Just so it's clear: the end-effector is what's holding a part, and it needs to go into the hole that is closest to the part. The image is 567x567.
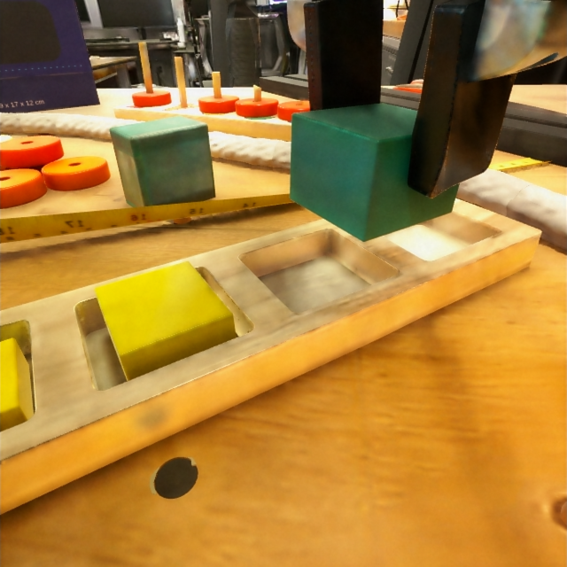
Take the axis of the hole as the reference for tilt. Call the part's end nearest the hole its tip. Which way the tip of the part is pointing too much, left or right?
It points too much to the left.
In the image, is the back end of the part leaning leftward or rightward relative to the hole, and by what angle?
Rightward, 2°
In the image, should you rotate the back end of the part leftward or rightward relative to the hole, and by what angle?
Leftward, 2°
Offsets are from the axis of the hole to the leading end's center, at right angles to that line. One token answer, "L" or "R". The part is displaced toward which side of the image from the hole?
R
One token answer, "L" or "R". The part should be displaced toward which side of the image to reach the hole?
L
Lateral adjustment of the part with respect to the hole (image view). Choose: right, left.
Left
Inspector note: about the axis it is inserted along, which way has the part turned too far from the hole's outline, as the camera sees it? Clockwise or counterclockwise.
counterclockwise
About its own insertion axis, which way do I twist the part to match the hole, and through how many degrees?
Clockwise, through 3 degrees.
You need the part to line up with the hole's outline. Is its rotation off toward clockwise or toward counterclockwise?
It's off toward counterclockwise.
